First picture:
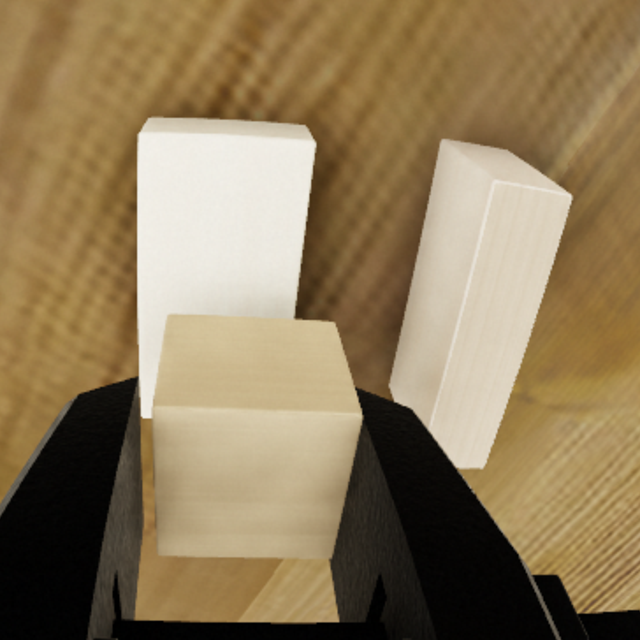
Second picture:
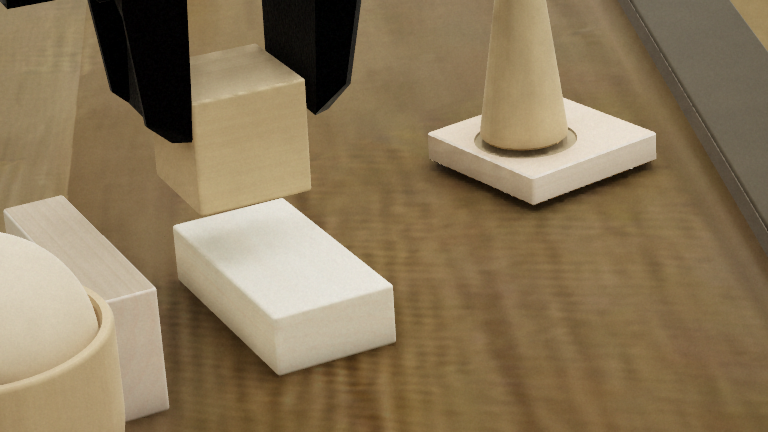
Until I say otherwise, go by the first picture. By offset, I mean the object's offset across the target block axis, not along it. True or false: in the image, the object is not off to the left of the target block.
True
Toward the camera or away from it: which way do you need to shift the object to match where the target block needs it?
Toward
